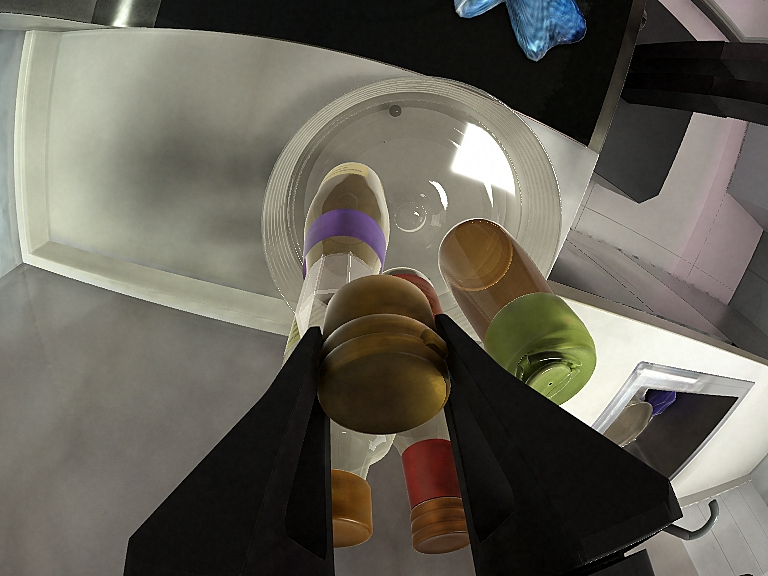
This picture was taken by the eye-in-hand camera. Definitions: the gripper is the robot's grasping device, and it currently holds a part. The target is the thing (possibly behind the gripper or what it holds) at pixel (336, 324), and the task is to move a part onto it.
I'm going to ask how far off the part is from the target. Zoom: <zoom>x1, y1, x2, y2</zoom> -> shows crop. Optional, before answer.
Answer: <zoom>170, 150, 480, 460</zoom>
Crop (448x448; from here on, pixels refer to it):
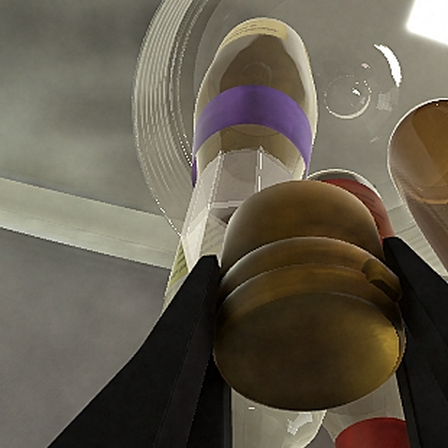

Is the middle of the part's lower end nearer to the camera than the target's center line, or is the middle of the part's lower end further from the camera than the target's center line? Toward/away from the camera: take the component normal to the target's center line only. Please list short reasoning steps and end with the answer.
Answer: Leading end at (301, 244), target at (240, 252)
Gap along the axis ≈ 3.6 mm
Pushed straight on, it lands at (300, 236)
Its miss has a component of 16.7 px nearer to the camera
Scale that way ≈ 3.69 px/mm
Offset = 16.7 / 3.69 = 4.5 mm
=> Nearer

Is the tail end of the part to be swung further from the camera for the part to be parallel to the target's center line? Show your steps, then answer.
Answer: If it were straight, the part would be seen about 33° from end-on
It's seen about 37° from end-on
Its tail end leans 37 - 33 = 4° further from the camera, so its leading end points nearer to the camera
=> No
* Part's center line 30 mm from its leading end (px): (309, 346)
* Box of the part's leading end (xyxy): [224, 178, 377, 301]
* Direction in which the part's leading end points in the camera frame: [-0.06, -0.53, 0.85]
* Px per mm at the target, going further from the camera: 3.6
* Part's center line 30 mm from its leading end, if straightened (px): (308, 339)
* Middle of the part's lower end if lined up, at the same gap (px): (240, 260)
